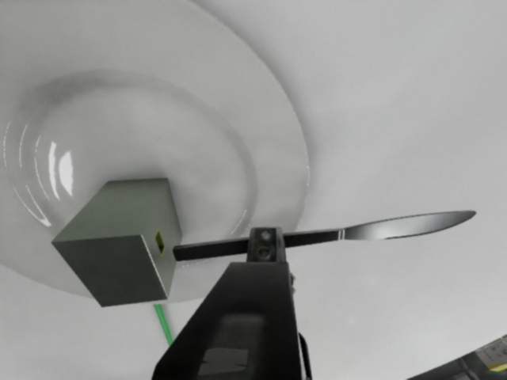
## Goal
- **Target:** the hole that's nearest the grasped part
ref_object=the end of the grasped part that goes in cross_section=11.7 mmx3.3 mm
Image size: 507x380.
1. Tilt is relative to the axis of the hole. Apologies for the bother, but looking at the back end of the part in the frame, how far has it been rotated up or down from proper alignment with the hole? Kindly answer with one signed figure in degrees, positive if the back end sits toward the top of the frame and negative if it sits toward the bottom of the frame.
+2°
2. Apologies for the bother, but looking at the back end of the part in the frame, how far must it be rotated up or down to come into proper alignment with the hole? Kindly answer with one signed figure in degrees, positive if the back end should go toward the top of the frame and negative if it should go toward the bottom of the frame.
-2°
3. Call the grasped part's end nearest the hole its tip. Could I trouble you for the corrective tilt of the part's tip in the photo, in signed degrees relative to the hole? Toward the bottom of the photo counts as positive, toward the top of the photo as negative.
-2°
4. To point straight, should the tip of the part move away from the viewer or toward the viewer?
toward
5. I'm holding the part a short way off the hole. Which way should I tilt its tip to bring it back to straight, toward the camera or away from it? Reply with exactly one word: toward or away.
toward
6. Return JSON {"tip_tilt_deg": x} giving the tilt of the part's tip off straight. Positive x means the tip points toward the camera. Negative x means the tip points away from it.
{"tip_tilt_deg": -7}
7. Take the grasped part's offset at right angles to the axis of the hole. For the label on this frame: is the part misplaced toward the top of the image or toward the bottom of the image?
Bottom
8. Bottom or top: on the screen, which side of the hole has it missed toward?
bottom
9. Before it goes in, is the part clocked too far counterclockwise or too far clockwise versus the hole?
clockwise
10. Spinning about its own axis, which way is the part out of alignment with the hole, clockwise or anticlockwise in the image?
It's out clockwise.
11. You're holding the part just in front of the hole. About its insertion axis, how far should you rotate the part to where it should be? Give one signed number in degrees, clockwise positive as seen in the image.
-10°
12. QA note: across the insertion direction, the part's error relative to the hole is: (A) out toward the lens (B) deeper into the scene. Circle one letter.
B
